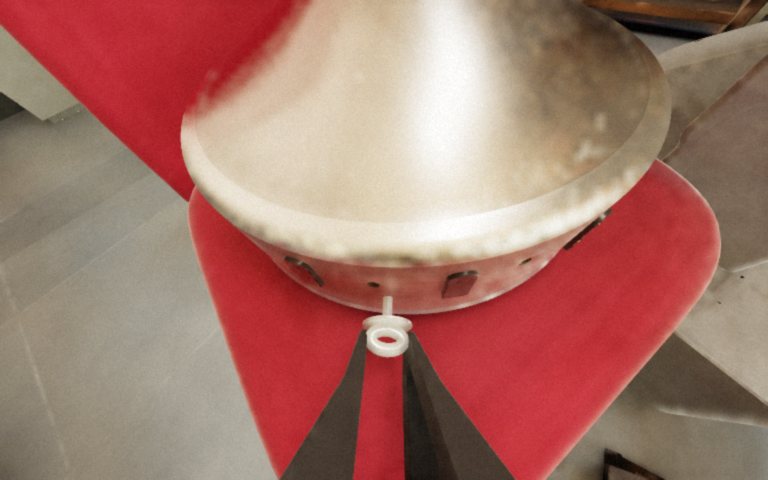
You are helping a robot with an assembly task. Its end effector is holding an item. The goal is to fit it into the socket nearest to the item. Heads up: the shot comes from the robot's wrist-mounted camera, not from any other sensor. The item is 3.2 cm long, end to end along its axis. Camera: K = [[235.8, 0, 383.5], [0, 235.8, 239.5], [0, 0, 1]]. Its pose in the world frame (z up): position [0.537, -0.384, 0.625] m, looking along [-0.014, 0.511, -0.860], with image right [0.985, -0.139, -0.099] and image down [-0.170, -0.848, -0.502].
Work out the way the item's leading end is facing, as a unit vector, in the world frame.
[0.15, 0.98, -0.13]
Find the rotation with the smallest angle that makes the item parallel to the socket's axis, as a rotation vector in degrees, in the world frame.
[8, -2, -7]
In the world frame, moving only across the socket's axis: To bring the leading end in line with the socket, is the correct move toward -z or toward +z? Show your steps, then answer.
Move to the right ≈ -9.0 mm, along [0.95, -0.27, -0.15]
Move away from the viewer ≈ -8.8 mm, along [-0.15, 0.04, -0.99]
z: -9.0 × -0.15 + -8.8 × -0.99 = 10.1 mm
So: +z
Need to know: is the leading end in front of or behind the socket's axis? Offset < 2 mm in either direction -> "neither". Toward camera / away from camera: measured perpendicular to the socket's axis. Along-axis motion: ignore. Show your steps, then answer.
Leading end at (387, 297), socket at (373, 285)
Gap along the axis ≈ 3.5 mm
Pushed straight in, it lands at (388, 292)
Its miss has a component of 4.7 px away from the viewer
Scale that way ≈ 0.53 px/mm
Offset = 4.7 / 0.53 = 8.9 mm
So: behind
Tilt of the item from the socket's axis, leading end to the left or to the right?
left
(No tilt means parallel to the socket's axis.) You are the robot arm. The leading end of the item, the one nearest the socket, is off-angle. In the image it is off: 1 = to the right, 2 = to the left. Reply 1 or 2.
2
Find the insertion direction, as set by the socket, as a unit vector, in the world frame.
[0.27, 0.96, 0.00]
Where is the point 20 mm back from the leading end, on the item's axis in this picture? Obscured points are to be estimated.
(387, 333)
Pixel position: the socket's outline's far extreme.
(373, 286)
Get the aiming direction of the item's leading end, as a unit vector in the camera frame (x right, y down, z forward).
[0.03, -0.79, 0.61]
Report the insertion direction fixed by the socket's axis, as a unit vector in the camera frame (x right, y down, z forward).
[0.13, -0.86, 0.49]
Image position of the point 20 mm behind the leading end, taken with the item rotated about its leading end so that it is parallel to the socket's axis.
(383, 334)
